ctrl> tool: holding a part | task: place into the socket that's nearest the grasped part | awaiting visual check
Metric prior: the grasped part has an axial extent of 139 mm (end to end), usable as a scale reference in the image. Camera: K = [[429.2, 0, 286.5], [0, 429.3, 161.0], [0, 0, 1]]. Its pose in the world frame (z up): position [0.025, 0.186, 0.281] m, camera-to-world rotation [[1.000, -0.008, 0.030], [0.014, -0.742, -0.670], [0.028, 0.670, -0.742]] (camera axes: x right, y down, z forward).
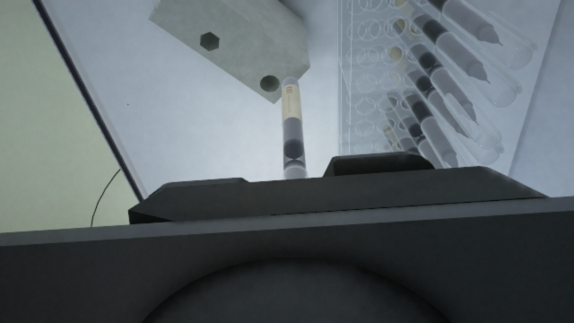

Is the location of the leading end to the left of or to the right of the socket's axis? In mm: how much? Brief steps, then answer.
Leading end at [290, 83], socket at [269, 84]
Gap along the axis ≈ 10.5 mm
Pushed straight in, it lands at [289, 73]
Its miss has a component of 20.1 px right
Scale that way ≈ 1.7 px/mm
Offset = 20.1 / 1.7 = 11.8 mm
So: 11.8 mm right
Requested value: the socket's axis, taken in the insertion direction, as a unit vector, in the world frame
[0.00, 0.00, -1.00]
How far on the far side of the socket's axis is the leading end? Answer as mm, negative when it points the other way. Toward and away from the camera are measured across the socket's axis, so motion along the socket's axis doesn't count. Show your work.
Leading end at [290, 83], socket at [269, 84]
Gap along the axis ≈ 10.5 mm
Pushed straight in, it lands at [289, 73]
Its miss has a component of 10.0 px to the near side
Scale that way ≈ 1.48 px/mm
Offset = 10.0 / 1.48 = 6.8 mm
So: -6.8
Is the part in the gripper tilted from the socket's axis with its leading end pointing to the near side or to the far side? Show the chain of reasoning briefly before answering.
If it were straight, the part would be seen about 32° from end-on
It's seen about 28° from end-on
Its rear end leans 32 - 28 = 4° to the near side, so its leading end points to the far side
So: Far side
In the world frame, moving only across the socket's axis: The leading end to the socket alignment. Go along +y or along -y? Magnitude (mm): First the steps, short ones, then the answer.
Move right ≈ -11.8 mm, along [1.00, 0.03, 0.00]
Move to the far side ≈ 6.8 mm, along [0.03, -1.00, 0.00]
y: -11.8 × 0.03 + 6.8 × -1.0 = -7.2 mm
So: 7.2 mm -y
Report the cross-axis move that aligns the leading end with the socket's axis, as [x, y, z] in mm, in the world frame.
[-11.6, -7.1, 0.0]
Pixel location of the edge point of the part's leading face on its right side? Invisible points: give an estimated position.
[298, 82]
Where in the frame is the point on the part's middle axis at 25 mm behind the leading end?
[291, 105]
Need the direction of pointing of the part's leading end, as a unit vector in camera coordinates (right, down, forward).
[-0.02, -0.62, 0.78]
